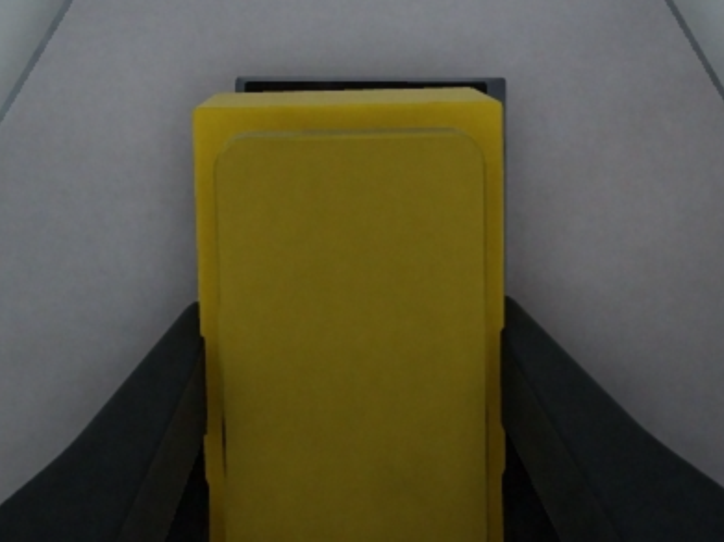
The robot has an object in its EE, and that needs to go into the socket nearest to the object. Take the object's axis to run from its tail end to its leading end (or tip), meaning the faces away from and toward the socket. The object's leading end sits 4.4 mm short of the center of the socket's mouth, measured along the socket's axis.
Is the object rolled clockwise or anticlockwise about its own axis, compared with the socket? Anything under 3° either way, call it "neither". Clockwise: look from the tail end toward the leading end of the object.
neither
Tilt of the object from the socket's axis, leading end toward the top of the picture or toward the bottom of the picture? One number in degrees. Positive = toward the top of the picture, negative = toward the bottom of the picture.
6
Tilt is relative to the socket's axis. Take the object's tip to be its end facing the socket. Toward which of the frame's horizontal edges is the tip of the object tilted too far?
Toward the top edge
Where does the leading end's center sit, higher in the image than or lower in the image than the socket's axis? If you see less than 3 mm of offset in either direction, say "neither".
neither
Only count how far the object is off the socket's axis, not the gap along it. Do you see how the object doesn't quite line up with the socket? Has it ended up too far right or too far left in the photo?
It's ended up too far left.
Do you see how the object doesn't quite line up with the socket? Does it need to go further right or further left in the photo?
It needs to go further right.
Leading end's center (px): [349, 344]
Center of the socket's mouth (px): [370, 336]
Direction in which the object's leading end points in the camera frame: [-0.01, -0.09, 1.00]
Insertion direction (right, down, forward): [-0.01, 0.02, 1.00]
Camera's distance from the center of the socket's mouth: 12.5 cm
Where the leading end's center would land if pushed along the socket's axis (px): [348, 336]
